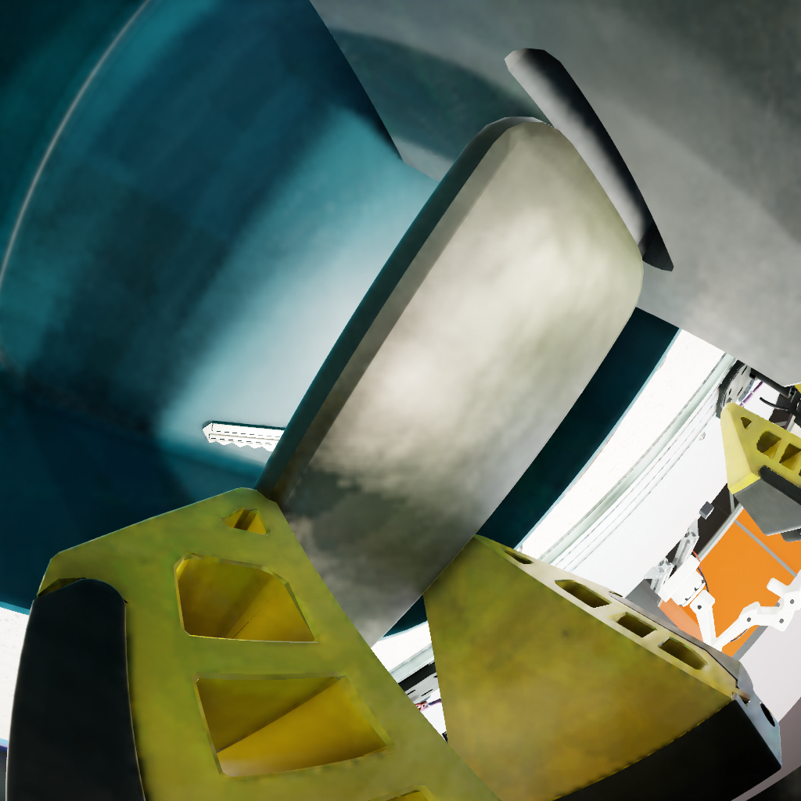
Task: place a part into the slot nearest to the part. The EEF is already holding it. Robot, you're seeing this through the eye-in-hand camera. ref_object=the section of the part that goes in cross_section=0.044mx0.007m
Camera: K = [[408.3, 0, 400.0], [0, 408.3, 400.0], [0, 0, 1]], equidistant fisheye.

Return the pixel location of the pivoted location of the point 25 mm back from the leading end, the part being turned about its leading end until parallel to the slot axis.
(512, 319)

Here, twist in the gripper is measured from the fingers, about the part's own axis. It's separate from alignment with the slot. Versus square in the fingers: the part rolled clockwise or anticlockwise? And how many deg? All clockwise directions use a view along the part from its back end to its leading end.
0 deg

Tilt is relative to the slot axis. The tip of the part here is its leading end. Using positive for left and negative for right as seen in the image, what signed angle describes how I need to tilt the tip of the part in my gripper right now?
-2°

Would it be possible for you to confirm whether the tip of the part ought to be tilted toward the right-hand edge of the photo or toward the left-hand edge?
It ought to be tilted toward the right-hand edge.

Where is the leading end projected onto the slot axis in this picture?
(606, 181)

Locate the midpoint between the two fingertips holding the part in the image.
(347, 534)

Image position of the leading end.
(598, 193)

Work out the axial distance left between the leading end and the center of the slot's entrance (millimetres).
1.1

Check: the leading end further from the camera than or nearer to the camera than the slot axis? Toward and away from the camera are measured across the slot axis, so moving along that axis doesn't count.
further

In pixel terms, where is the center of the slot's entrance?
(609, 176)

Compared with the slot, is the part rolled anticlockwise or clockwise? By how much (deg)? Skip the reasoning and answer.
0 deg

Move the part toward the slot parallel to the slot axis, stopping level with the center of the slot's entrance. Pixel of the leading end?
(602, 188)

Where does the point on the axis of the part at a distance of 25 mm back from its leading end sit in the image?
(516, 322)
